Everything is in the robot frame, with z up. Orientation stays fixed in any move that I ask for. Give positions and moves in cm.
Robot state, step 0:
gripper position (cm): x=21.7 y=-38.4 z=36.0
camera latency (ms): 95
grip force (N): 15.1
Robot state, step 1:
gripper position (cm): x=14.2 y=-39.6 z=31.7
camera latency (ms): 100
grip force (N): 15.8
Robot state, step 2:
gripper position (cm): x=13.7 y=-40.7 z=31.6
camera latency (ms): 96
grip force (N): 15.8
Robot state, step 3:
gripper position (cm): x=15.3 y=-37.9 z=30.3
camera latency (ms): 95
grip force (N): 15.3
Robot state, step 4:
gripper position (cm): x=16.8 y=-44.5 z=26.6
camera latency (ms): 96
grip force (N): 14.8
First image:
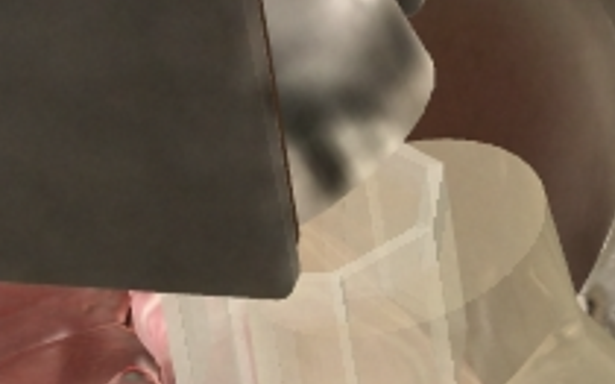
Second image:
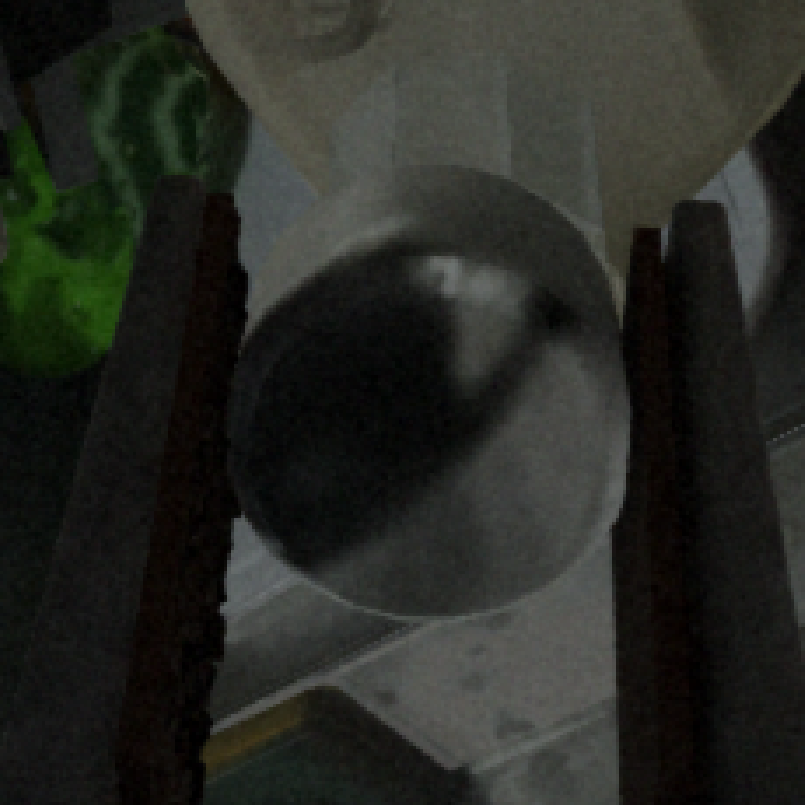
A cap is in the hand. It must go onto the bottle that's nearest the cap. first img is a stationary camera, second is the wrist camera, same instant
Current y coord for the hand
-44.5
